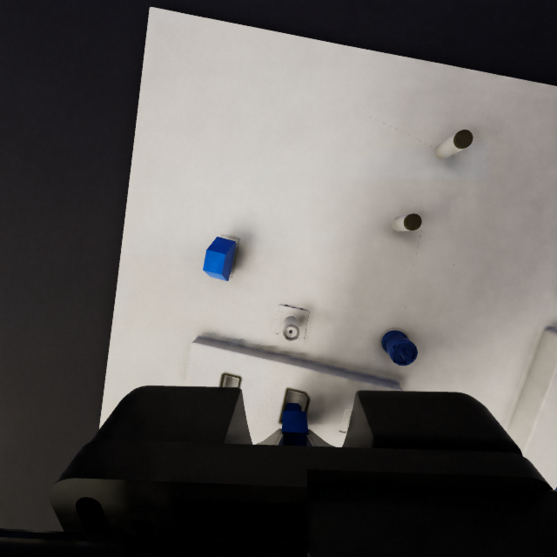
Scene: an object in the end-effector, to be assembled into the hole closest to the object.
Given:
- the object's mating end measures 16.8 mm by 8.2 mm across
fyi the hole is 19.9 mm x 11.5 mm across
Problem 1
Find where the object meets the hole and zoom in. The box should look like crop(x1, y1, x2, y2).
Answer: crop(230, 360, 330, 460)
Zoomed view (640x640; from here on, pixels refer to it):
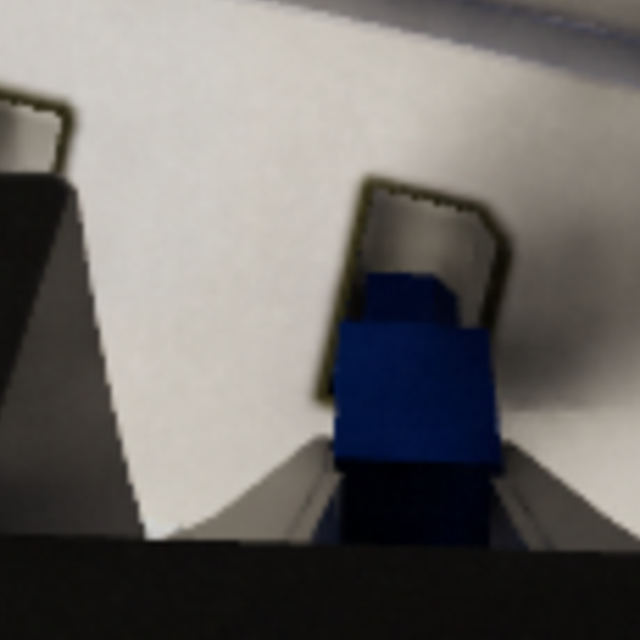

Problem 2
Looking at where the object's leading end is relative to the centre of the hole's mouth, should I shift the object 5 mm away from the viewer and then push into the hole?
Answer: No. That move goes the wrong way. Twist the object 11° clockwise, as seen from its back end. Move the object 5 mm toward the viewer. Then guide it straight in.

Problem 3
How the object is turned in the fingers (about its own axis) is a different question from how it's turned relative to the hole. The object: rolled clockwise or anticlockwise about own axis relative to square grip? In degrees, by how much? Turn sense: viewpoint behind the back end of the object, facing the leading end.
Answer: 0°
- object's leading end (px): (411, 361)
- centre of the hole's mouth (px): (415, 308)
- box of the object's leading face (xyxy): [364, 271, 458, 449]
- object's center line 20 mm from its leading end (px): (413, 532)
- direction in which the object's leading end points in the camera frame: [0.04, -0.16, 0.99]

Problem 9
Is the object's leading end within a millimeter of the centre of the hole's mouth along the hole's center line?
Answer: yes
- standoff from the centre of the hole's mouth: 0 mm
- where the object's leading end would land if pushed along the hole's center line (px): (411, 359)
